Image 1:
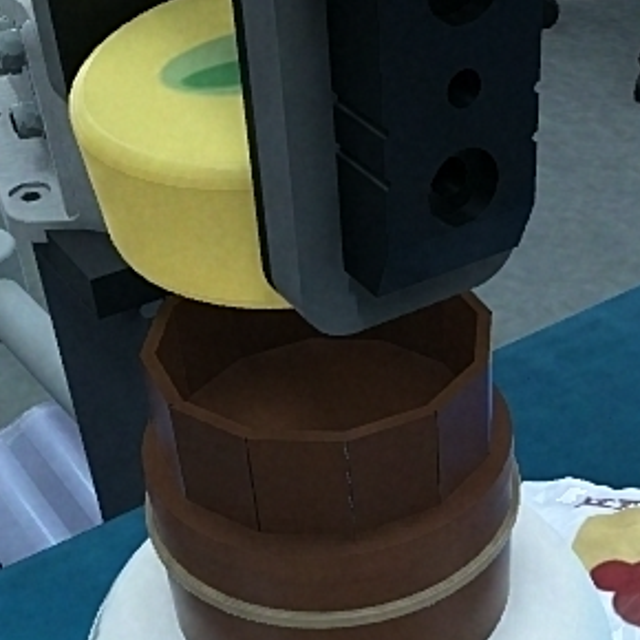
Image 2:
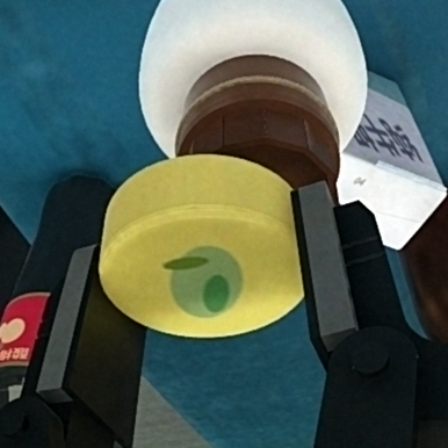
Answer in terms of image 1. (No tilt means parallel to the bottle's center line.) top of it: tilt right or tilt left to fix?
right
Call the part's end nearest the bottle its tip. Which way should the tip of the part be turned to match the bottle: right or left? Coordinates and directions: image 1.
Left
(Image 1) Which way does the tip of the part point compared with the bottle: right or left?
Right
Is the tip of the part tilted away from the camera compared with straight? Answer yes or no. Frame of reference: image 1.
yes
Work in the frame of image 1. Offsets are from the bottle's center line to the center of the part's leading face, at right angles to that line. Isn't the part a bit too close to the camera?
No
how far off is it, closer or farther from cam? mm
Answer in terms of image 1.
farther, 11.8 mm
